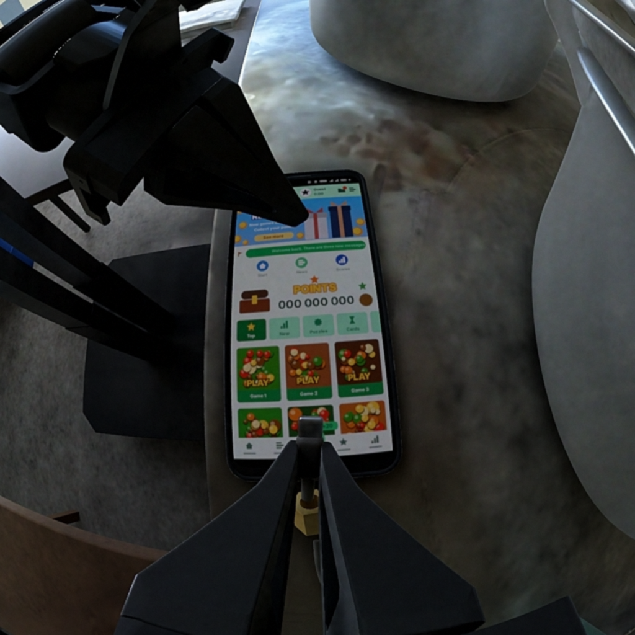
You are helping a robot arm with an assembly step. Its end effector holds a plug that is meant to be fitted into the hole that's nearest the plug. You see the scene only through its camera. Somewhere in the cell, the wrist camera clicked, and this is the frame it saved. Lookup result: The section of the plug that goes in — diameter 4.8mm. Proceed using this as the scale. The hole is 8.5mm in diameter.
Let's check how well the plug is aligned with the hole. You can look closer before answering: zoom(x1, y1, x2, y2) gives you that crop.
zoom(240, 440, 350, 550)
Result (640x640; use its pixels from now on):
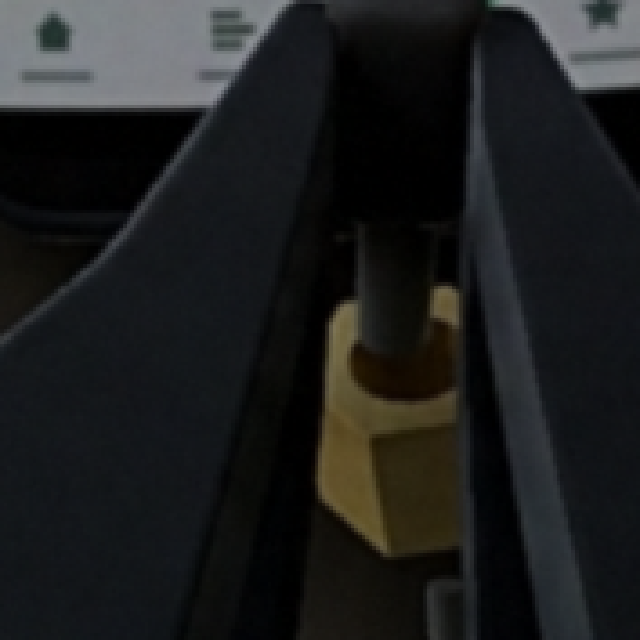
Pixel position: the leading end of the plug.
(393, 331)
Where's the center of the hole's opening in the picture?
(410, 358)
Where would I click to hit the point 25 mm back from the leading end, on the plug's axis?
(406, 38)
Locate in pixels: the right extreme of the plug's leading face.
(430, 329)
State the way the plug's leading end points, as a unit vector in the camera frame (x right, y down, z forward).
[-0.05, 0.97, 0.24]
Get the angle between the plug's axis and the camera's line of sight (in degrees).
43.6 deg
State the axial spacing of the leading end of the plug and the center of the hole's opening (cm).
0.58 cm
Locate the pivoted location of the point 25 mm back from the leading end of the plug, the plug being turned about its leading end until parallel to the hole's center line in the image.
(353, 38)
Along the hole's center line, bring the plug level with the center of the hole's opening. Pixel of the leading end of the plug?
(401, 387)
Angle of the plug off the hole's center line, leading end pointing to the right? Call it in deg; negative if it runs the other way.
-7.0
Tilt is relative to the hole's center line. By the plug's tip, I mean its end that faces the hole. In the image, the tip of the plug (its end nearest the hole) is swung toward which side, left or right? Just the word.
left
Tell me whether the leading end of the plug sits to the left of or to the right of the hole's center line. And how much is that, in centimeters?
Left, 0.09 cm
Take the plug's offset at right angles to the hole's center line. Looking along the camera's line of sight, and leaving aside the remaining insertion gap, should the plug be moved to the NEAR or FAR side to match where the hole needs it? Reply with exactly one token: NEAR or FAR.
FAR
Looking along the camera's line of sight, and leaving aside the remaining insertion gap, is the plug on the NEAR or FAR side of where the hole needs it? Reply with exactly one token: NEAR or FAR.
NEAR
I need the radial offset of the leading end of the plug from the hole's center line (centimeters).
0.28 cm
